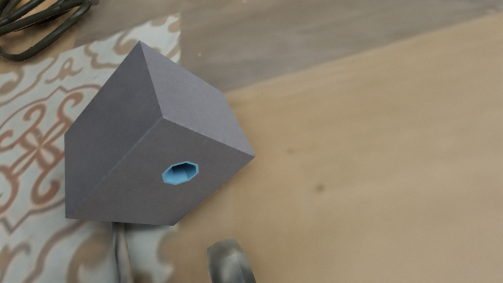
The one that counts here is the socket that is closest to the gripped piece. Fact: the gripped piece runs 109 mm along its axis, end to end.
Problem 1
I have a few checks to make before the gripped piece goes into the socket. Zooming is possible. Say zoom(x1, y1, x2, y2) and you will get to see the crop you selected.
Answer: zoom(130, 60, 350, 280)
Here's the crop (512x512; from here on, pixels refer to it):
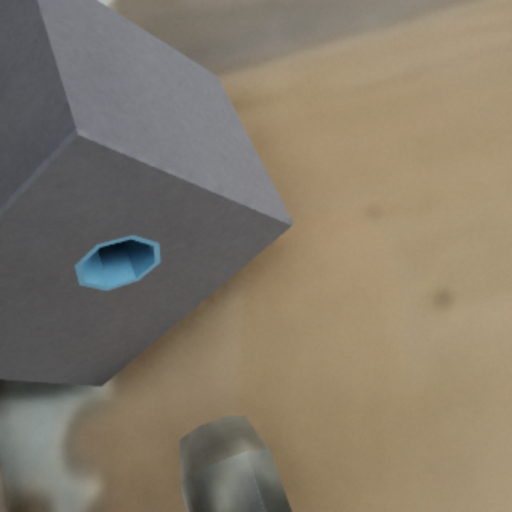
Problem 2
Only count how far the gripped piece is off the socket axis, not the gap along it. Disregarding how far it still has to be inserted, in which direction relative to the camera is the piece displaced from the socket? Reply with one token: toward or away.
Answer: toward
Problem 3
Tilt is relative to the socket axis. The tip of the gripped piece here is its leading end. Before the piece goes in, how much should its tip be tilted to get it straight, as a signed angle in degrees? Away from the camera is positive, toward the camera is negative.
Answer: +3°
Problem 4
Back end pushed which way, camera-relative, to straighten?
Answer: Toward the camera.
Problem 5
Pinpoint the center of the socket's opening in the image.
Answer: (119, 264)
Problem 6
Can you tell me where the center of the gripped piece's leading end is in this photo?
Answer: (212, 432)
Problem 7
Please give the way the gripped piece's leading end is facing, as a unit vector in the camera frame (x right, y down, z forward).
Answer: [-0.38, -0.76, 0.53]
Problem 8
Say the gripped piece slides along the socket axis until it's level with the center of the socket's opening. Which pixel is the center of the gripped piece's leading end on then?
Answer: (139, 219)
